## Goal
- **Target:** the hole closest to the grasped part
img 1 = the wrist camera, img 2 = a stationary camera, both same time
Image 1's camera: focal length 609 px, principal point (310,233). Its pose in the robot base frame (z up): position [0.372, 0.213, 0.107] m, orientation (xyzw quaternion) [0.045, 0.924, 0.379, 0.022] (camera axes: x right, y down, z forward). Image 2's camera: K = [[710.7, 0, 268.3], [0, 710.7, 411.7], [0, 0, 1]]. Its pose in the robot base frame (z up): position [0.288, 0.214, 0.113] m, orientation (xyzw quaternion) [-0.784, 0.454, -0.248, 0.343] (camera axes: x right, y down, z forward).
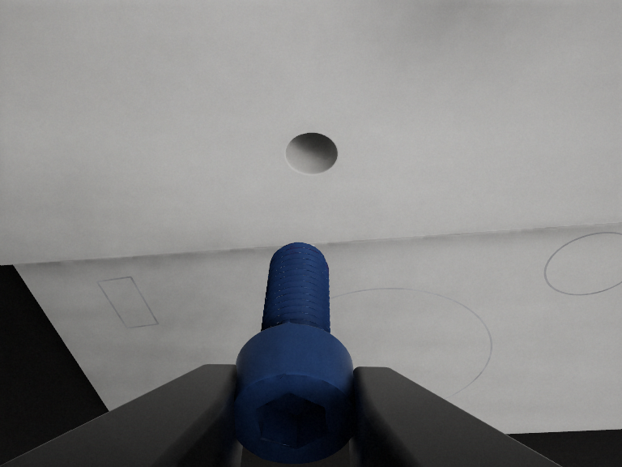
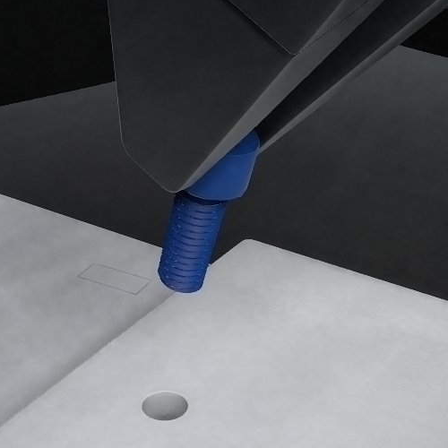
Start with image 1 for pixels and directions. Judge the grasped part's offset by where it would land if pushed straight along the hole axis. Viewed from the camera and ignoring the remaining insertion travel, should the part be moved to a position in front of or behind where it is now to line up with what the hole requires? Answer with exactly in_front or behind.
behind

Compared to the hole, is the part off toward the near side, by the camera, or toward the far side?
Toward the near side, 3 mm.

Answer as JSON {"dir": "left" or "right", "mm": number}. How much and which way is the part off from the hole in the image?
{"dir": "left", "mm": 2}

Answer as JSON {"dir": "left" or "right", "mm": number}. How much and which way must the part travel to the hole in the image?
{"dir": "right", "mm": 2}

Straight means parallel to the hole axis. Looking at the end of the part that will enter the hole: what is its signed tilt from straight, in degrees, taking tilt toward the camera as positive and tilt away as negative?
-14°

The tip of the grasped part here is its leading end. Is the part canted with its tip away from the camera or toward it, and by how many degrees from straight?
Tip away from the camera, 14°
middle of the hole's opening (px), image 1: (311,154)
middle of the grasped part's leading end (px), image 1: (299,267)
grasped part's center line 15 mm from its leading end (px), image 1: (296,337)
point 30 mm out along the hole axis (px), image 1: (310,283)
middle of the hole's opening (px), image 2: (164,405)
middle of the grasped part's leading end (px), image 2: (180,277)
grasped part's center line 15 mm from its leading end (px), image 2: (198,205)
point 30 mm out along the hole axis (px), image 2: (162,273)
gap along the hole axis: 29 mm
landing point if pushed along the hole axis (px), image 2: (180,406)
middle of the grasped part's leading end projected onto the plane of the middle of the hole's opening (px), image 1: (302,141)

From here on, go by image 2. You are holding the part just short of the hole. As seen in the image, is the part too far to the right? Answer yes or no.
Yes

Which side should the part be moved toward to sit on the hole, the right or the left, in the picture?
left
